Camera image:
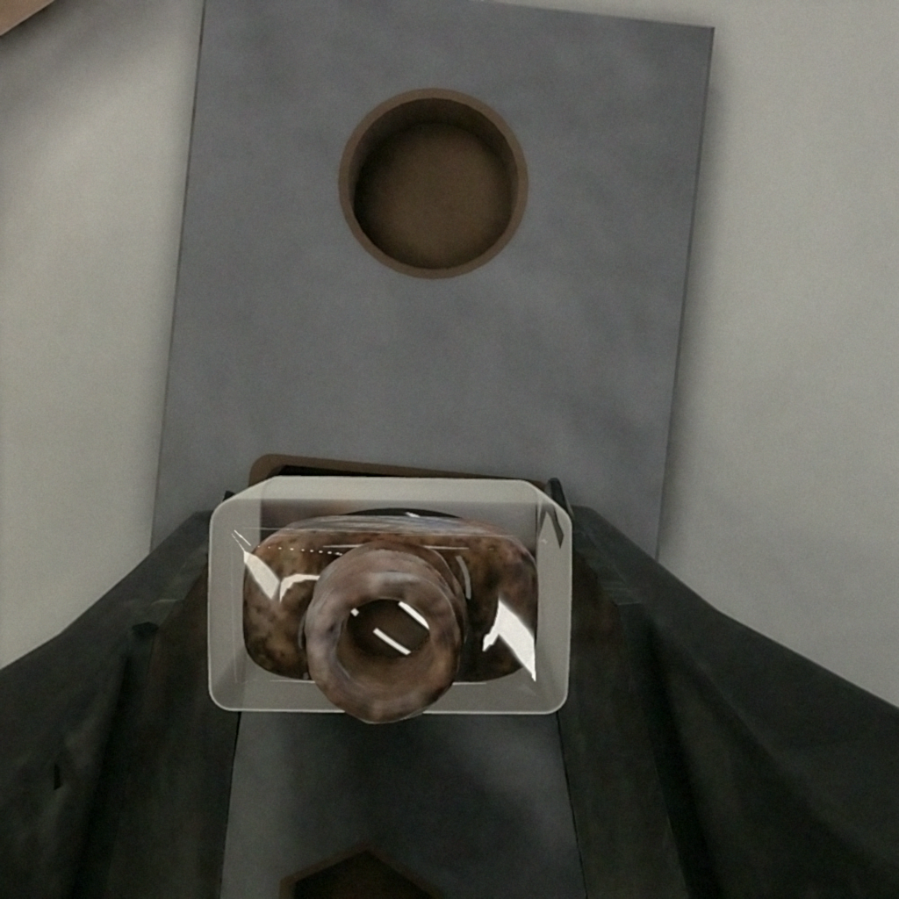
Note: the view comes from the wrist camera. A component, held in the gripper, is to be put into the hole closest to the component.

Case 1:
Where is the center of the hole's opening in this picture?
[395, 560]
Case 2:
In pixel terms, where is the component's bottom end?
[399, 557]
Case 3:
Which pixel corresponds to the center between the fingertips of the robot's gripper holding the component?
[393, 488]
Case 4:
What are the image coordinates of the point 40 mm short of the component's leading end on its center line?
[386, 632]
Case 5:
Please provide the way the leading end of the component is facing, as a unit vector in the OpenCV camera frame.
[-0.02, -0.05, 1.00]
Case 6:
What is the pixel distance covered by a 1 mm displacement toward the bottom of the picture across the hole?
7.4
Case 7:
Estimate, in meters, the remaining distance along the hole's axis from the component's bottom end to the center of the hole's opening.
Can't tell exactly from nearly end-on: probably 0.000 to 0.013 m. A side view would help.
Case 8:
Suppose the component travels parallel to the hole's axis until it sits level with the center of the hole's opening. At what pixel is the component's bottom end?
[401, 549]
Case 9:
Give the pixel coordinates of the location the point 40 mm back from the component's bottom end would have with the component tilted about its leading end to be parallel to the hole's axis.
[386, 618]
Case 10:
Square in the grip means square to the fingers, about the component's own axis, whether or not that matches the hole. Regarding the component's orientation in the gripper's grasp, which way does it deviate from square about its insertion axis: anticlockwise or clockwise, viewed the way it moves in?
Clockwise
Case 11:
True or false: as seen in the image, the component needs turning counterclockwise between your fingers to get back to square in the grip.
True
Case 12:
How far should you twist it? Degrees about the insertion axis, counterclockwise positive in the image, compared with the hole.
-5
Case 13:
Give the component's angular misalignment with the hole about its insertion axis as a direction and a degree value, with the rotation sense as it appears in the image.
anticlockwise 5 deg
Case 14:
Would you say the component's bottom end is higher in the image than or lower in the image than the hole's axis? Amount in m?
Higher, 0.002 m
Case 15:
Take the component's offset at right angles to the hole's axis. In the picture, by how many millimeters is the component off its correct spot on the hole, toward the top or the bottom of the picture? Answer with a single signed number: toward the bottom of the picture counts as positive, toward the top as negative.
-2 mm
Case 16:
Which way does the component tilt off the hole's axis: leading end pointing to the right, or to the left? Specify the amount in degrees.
0°
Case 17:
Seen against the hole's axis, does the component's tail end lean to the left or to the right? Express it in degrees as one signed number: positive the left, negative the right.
0
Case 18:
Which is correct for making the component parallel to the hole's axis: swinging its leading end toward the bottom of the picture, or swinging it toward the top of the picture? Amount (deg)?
Down, 2°
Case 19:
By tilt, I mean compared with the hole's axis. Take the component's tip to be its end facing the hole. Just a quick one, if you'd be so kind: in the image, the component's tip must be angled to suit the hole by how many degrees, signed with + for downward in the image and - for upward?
+2°
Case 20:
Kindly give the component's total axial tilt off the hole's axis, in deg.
2°
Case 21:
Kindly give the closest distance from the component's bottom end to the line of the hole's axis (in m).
0.002 m
